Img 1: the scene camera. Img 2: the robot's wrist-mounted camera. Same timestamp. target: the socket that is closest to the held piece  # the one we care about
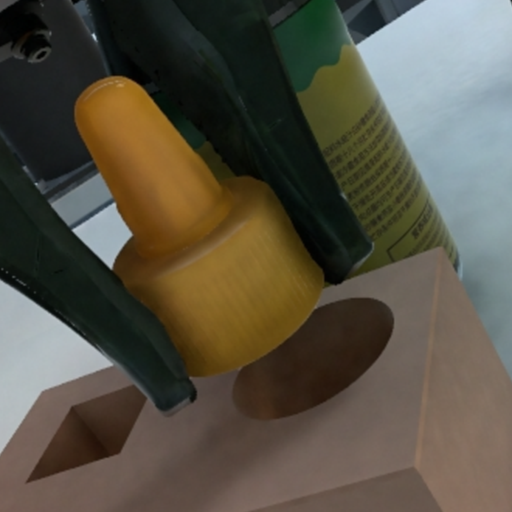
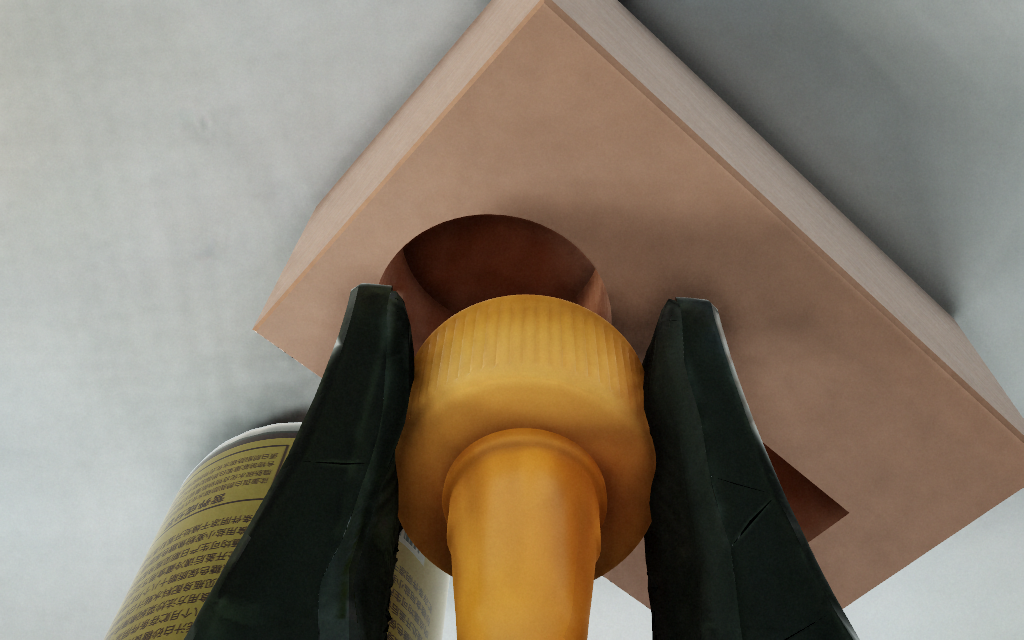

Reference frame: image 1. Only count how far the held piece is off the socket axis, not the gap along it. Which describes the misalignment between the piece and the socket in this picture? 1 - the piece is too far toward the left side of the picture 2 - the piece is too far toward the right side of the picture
1
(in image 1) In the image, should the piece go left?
No
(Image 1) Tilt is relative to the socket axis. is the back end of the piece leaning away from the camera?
no
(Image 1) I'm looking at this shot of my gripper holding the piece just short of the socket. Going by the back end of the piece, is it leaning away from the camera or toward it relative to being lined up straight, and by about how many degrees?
Toward the camera, 4°
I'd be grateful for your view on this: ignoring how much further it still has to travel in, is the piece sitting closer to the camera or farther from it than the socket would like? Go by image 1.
farther
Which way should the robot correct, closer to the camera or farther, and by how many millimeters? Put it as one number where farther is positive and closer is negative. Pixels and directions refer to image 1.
-4 mm
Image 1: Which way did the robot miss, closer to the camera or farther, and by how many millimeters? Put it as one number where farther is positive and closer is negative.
+4 mm
